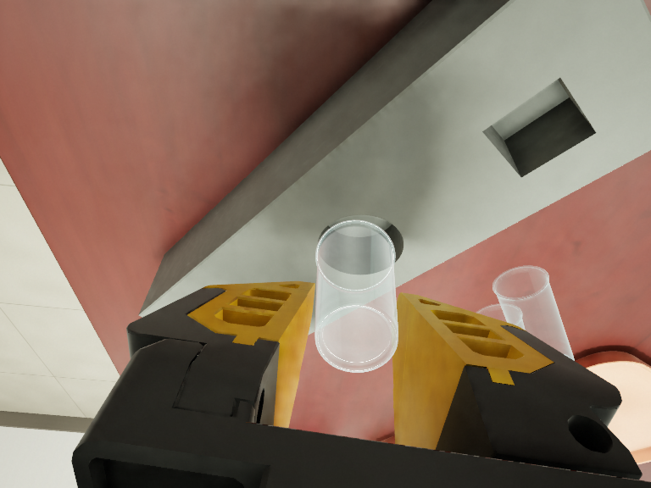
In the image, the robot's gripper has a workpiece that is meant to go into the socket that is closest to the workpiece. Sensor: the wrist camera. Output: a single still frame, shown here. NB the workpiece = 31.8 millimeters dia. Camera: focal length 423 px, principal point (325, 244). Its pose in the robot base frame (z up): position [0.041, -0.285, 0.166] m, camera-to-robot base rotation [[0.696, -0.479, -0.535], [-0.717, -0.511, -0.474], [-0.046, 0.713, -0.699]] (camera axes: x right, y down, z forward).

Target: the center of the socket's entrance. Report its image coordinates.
(360, 247)
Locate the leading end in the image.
(355, 256)
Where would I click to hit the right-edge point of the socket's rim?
(403, 246)
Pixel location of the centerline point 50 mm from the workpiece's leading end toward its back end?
(356, 329)
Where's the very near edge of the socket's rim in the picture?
(360, 214)
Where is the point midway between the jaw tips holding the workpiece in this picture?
(355, 307)
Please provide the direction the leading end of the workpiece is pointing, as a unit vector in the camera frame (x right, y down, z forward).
[0.06, -0.39, 0.92]
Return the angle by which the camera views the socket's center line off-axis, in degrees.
45.9°
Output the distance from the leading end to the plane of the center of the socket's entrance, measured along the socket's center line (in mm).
6.9 mm
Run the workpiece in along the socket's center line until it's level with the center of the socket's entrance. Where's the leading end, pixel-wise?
(355, 244)
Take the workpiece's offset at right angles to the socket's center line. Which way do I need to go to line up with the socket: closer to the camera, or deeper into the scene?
Deeper into the scene.
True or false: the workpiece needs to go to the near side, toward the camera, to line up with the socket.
False
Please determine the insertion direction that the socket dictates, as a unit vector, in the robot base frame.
[0.00, 0.00, -1.00]
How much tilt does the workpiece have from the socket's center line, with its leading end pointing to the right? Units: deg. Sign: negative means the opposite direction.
-0.5
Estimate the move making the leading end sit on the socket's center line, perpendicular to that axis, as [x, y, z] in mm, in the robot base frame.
[0.6, -2.5, 0.0]
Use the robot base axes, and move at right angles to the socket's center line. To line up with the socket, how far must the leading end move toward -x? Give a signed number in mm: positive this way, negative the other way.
-0.6
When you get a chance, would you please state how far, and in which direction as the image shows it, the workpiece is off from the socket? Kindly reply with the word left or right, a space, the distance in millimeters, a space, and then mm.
left 2.1 mm
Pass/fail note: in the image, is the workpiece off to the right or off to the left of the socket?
Off to the left
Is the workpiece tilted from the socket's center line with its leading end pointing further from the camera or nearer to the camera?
further
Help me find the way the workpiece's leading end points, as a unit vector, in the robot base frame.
[-0.26, -0.28, -0.93]
